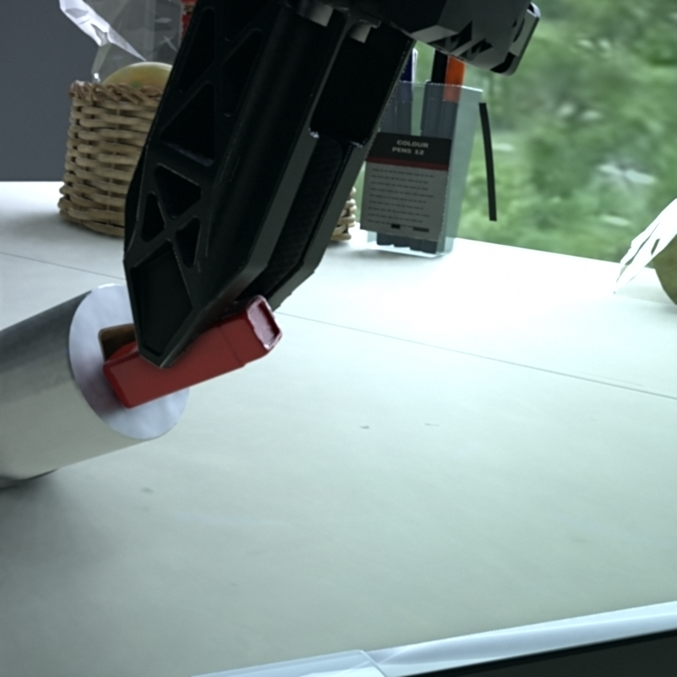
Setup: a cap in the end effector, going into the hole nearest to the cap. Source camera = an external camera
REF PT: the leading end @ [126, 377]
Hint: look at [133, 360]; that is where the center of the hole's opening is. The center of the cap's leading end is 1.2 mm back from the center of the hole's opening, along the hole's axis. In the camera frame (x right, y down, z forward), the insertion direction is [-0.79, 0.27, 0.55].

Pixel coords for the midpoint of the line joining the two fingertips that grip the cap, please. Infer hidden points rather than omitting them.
[174, 361]

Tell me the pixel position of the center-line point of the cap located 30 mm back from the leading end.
[243, 331]

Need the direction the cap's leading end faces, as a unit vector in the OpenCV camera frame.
[-0.84, 0.31, 0.45]

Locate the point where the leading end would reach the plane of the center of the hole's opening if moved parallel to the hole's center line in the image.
[122, 378]

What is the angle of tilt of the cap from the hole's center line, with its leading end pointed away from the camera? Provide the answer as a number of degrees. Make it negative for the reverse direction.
-6

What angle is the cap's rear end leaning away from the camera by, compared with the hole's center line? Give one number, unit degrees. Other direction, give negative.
6

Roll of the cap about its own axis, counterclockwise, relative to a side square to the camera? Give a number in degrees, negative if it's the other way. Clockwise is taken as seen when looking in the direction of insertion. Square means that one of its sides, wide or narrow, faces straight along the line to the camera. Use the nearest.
15

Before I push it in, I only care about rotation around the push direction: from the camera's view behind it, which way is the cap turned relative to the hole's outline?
Counterclockwise

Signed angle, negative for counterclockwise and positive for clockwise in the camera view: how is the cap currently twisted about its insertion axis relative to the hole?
-21°

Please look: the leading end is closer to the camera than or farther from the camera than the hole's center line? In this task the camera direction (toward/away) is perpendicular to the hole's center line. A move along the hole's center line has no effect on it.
Closer

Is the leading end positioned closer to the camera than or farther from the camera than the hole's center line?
Closer
